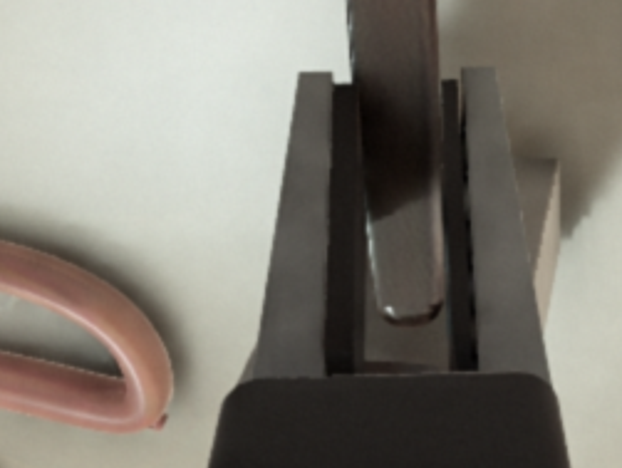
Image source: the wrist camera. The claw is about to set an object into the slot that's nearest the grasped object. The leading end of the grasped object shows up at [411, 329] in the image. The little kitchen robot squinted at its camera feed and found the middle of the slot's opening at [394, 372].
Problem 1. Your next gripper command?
Roll the object 12° clockwise, as seen from its back end. Move the object 0.0029 m left and 0.0061 m closer to the camera. Then slide it straight in.
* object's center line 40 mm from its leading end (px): [391, 67]
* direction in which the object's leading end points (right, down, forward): [0.05, 0.85, 0.52]
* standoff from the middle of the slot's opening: 0.0025 m
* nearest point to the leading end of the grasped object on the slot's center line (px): [392, 358]
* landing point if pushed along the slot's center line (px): [412, 343]
